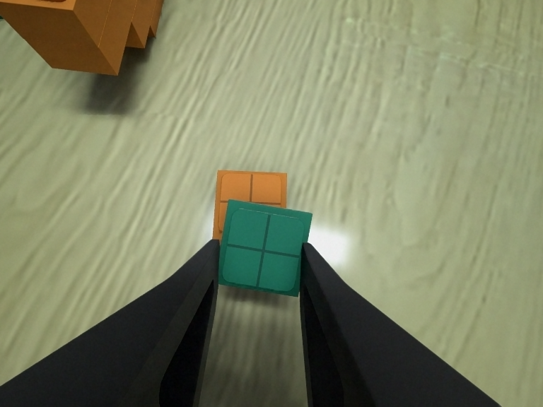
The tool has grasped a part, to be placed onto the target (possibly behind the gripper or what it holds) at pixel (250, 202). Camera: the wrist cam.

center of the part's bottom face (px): [263, 244]
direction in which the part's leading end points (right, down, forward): [-0.02, -0.02, 1.00]

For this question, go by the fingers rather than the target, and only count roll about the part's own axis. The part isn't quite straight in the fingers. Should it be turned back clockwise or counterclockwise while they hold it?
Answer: It should be turned back counterclockwise, 7 degrees.

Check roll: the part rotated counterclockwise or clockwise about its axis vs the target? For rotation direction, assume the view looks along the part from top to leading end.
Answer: clockwise

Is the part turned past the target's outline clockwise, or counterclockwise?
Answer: clockwise

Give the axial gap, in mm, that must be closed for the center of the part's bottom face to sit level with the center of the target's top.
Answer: Unclear when looking along the axis: probably 0 to 10 mm. A look from the side would settle it.

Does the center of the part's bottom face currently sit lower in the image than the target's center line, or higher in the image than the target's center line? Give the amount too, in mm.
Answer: lower, 19 mm

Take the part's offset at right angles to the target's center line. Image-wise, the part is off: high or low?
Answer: Low
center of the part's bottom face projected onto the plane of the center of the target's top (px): [263, 246]

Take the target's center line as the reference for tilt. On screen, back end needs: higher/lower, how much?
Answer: Higher, 15°
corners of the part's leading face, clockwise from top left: [231, 199], [309, 212], [295, 290], [217, 277]
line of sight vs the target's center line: 14 deg

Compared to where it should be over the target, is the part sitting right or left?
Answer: right

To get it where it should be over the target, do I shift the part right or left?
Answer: left
